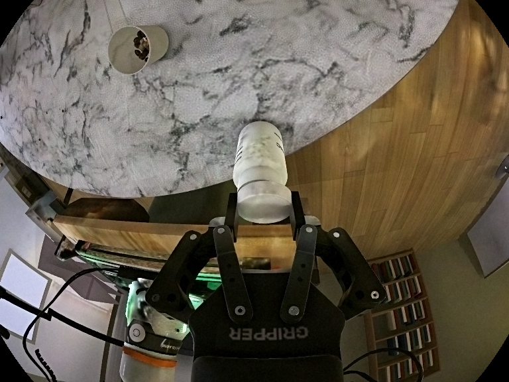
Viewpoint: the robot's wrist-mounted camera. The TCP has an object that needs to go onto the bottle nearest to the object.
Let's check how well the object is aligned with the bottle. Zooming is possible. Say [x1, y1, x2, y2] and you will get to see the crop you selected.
[220, 130, 330, 240]
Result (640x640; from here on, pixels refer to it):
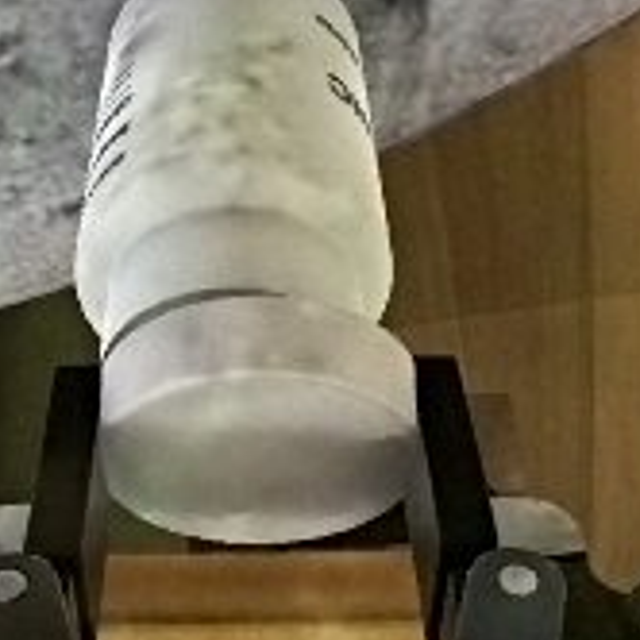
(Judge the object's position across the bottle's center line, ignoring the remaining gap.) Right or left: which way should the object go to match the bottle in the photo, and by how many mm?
Left, 3.6 mm
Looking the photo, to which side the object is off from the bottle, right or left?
Right
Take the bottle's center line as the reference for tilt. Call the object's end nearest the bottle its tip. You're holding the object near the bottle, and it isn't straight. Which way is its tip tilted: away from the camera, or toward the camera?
toward
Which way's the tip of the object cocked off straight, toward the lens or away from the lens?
Toward
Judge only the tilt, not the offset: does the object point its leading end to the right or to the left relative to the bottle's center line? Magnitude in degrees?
0°
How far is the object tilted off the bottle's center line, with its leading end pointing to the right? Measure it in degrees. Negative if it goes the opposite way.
0
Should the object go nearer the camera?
No
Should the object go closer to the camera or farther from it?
Farther
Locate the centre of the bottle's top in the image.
[234, 386]
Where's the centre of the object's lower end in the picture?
[258, 395]
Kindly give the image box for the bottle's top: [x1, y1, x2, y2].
[100, 287, 369, 469]
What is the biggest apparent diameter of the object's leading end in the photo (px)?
322
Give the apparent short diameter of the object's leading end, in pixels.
181
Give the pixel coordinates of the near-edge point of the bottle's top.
[232, 286]
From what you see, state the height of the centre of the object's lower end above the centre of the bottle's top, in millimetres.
4.0
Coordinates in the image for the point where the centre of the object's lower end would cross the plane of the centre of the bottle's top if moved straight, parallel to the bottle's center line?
[258, 375]
